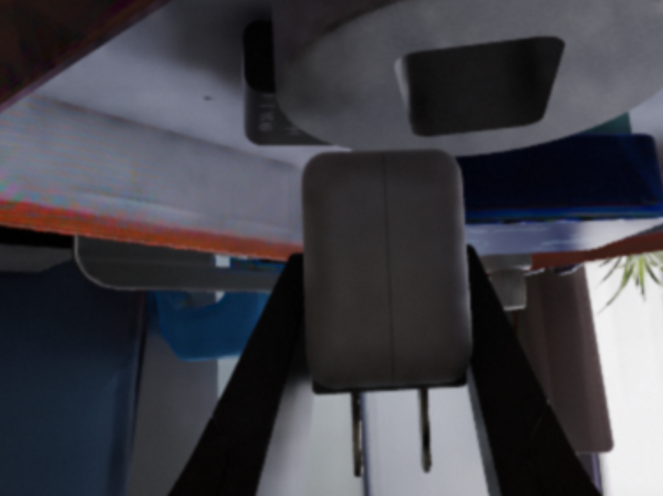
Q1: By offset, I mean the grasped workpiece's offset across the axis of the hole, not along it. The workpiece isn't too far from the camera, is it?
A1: No, it isn't.

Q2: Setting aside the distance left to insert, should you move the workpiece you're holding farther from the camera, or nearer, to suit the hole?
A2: Farther

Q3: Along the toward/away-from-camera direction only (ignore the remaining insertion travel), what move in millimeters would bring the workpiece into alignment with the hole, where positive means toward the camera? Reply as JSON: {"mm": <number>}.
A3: {"mm": -2}

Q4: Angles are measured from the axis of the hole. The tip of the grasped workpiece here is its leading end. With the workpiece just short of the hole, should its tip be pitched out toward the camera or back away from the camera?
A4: Back away from the camera

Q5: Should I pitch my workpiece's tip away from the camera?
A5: Yes.

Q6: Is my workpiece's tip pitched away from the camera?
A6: No.

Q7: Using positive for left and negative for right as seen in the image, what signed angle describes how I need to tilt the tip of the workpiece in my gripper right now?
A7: 1.8°

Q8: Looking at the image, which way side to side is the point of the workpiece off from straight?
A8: Right

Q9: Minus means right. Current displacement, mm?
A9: 22 mm

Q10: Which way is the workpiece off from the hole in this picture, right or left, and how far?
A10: Left, 22 mm

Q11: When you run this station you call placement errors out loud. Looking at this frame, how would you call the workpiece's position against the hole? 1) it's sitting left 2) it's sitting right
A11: 1
